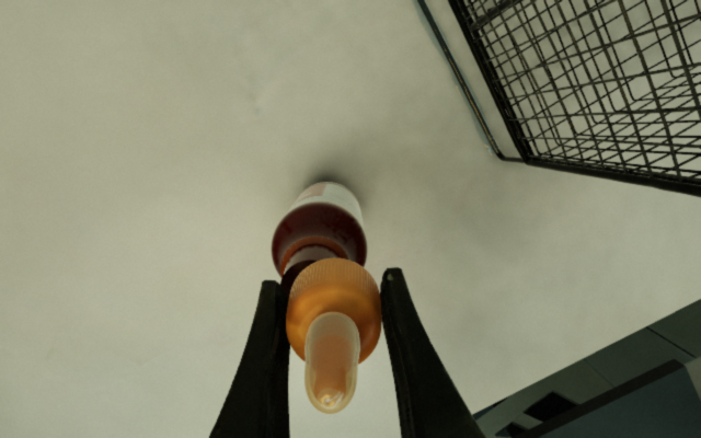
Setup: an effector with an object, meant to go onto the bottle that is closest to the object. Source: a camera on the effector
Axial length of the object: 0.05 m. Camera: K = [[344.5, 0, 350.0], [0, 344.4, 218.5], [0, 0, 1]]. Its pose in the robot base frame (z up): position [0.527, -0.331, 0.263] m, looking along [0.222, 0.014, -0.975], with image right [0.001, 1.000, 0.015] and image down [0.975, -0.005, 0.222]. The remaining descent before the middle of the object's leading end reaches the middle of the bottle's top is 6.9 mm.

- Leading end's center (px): (335, 299)
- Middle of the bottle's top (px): (311, 290)
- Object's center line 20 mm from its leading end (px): (333, 329)
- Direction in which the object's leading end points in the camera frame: [-0.02, -0.23, 0.97]
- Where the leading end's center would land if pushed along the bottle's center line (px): (335, 291)

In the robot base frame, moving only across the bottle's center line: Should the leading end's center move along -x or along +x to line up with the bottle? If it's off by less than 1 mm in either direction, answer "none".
none

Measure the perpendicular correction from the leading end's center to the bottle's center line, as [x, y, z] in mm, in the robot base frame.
[-0.6, -9.0, 0.0]

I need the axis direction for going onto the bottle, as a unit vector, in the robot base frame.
[0.00, 0.00, -1.00]

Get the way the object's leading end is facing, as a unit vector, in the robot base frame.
[-0.01, -0.01, -1.00]
